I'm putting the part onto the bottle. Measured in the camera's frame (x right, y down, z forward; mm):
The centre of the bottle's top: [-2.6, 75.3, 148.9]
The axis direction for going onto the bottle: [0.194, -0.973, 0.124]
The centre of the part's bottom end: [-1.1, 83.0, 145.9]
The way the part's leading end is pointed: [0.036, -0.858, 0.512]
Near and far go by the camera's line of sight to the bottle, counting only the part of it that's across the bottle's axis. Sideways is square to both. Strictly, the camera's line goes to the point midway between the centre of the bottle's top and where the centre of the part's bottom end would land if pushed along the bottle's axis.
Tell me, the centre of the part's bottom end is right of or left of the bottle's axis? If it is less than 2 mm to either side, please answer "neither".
right
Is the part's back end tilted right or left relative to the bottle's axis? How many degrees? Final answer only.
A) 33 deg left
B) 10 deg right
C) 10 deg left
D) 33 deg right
B
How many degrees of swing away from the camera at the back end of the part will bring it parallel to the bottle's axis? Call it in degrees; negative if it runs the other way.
23
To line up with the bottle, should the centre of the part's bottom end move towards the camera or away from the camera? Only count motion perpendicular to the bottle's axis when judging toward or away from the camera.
away
